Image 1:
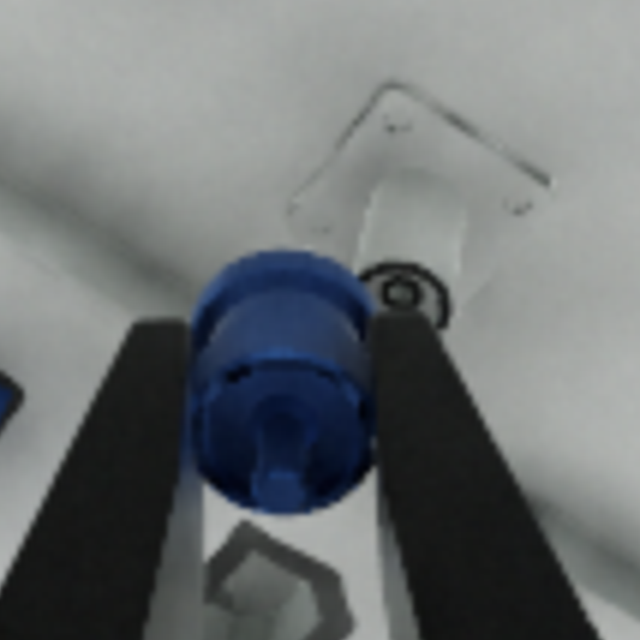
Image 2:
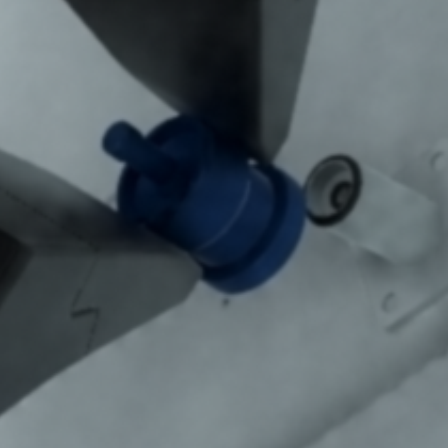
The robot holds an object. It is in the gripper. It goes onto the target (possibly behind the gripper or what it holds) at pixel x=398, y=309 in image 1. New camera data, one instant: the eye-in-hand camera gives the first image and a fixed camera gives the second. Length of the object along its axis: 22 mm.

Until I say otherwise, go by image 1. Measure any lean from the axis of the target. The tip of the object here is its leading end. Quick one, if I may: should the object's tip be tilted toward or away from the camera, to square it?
Toward
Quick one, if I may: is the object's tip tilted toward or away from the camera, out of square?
Away
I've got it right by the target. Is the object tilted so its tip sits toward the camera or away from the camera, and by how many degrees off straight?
Tip away from the camera, 6°
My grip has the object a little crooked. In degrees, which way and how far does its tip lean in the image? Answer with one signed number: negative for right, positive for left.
7°
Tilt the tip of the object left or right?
Right
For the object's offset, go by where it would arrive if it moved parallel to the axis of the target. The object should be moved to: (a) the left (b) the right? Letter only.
b
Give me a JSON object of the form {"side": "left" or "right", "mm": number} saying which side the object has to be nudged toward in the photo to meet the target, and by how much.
{"side": "right", "mm": 8.0}
